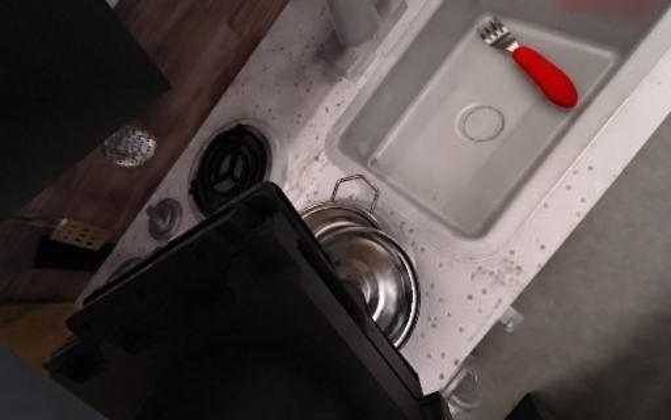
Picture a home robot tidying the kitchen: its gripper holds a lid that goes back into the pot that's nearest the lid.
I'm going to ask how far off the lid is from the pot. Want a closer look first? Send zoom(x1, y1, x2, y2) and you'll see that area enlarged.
zoom(190, 100, 510, 420)
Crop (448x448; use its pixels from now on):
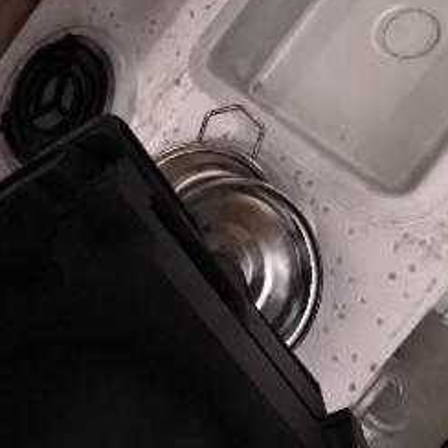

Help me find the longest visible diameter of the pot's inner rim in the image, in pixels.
192 px

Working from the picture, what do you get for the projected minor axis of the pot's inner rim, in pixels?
169 px

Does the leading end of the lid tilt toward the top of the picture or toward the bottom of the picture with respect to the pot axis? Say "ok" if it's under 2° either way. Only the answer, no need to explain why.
ok

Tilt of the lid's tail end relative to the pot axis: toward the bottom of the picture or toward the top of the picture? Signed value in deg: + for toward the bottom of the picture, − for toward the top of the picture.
-0.8

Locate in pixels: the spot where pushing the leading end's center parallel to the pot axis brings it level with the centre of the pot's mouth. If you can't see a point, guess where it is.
(226, 269)

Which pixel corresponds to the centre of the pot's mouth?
(190, 235)

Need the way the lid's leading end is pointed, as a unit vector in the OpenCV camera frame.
[0.39, 0.25, 0.88]

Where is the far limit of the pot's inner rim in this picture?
(113, 229)

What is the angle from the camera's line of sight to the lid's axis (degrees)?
20.5°

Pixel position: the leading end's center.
(224, 269)

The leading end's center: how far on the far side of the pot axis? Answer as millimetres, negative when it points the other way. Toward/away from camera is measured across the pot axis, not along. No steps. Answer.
-21.2

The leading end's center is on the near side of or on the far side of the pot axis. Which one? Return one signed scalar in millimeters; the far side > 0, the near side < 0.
-21.2

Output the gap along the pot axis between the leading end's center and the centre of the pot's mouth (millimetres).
3.2 mm
